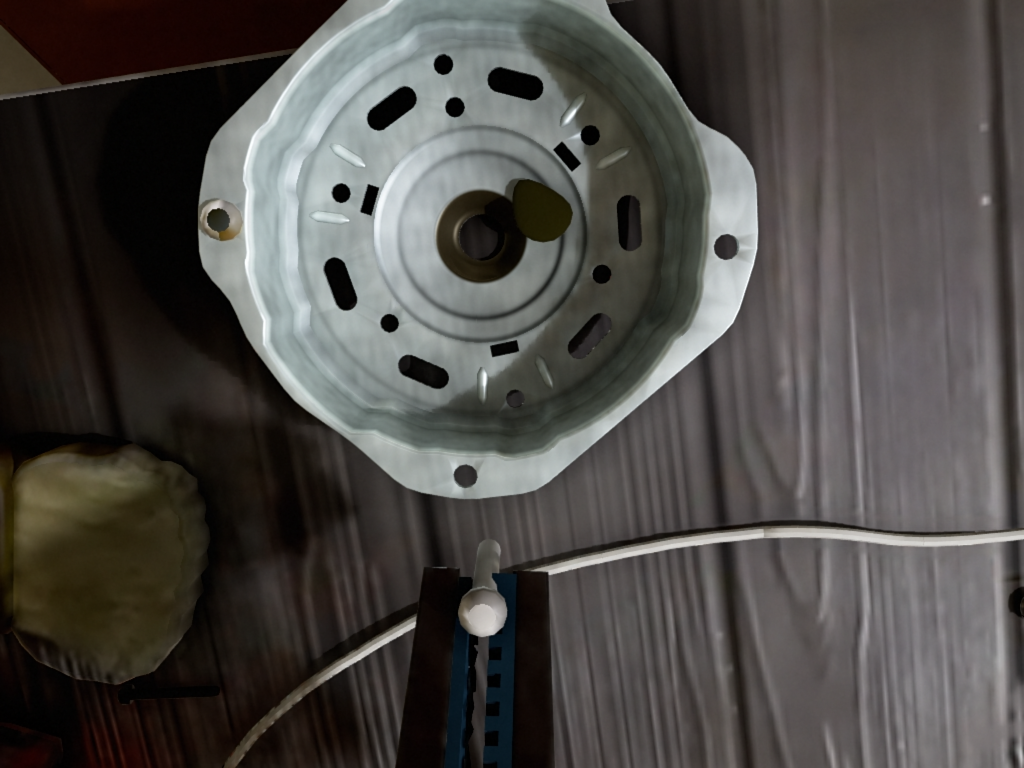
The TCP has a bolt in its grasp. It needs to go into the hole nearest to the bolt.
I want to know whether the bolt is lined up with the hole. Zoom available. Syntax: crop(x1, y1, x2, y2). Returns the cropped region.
crop(370, 390, 610, 630)
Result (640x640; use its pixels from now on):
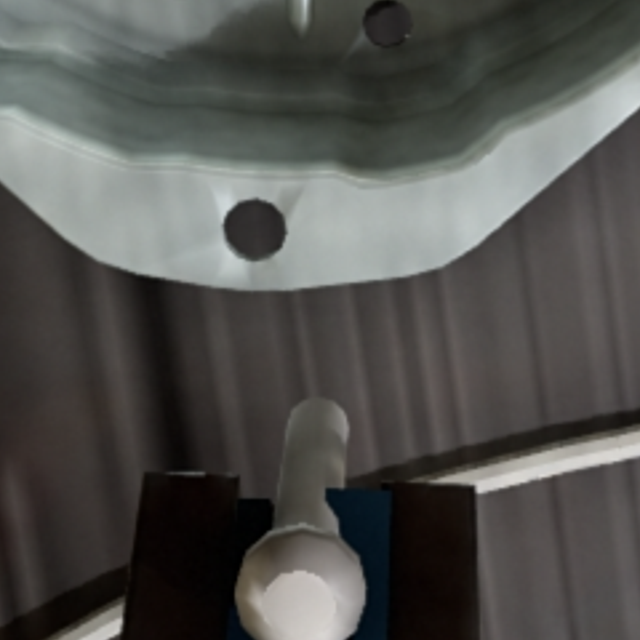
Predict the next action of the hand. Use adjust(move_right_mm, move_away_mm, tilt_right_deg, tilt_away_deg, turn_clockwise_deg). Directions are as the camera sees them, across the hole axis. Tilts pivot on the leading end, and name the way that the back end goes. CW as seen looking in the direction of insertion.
adjust(-6.3, -10.4, 1, 0, 0)
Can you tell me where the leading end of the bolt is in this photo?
[318, 422]
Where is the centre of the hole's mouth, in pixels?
[253, 230]
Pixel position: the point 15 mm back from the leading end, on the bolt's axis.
[308, 513]
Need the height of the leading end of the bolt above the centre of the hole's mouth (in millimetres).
8.8
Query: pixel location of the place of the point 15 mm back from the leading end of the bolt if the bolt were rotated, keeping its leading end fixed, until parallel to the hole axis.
[311, 514]
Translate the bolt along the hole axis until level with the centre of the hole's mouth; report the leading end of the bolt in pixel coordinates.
[321, 377]
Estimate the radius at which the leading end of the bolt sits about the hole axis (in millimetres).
12.2
